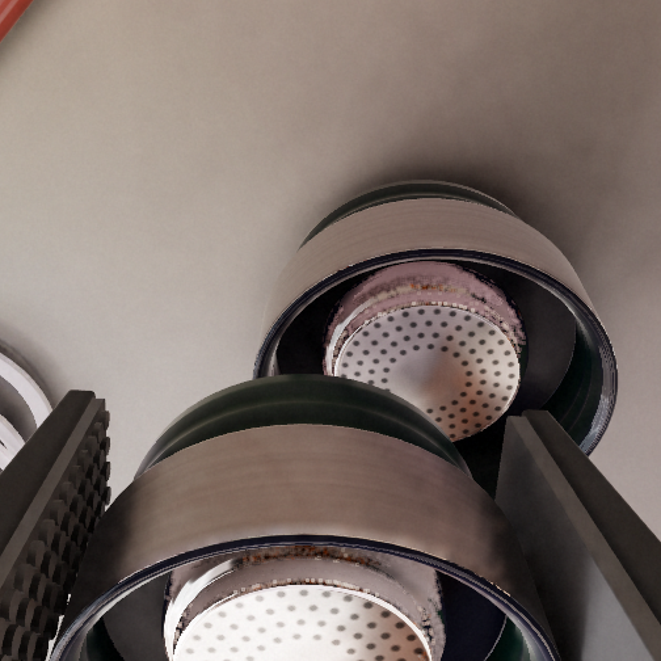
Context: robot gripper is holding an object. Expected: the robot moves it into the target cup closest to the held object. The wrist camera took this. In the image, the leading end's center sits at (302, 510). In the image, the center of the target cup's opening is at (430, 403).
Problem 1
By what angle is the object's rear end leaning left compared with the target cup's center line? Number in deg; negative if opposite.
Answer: -4
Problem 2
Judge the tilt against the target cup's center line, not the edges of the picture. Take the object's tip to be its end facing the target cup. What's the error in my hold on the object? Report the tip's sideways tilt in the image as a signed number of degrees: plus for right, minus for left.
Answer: -4°
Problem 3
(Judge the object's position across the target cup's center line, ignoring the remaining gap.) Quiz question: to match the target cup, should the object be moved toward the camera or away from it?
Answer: Toward it
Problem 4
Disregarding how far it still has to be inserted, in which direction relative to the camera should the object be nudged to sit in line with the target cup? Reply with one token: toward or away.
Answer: toward
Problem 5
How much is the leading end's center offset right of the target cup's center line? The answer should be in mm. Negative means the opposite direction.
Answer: -24
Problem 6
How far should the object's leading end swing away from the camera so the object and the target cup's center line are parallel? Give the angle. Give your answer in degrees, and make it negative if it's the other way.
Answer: -5
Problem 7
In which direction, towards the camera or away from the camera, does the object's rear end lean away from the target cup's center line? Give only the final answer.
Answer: Towards
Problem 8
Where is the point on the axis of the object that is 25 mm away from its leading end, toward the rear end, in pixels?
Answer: (303, 641)
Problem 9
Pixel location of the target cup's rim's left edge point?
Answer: (260, 404)
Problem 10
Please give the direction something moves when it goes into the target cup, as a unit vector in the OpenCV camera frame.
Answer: [0.07, -0.50, 0.87]
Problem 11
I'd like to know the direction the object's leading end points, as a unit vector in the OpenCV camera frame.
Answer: [0.01, -0.42, 0.91]
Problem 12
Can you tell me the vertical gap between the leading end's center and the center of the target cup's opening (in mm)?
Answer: 17 mm
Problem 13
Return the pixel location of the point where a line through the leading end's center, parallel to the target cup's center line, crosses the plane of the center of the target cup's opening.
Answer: (307, 439)
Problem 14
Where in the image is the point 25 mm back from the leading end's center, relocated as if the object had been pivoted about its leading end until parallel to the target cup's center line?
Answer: (292, 650)
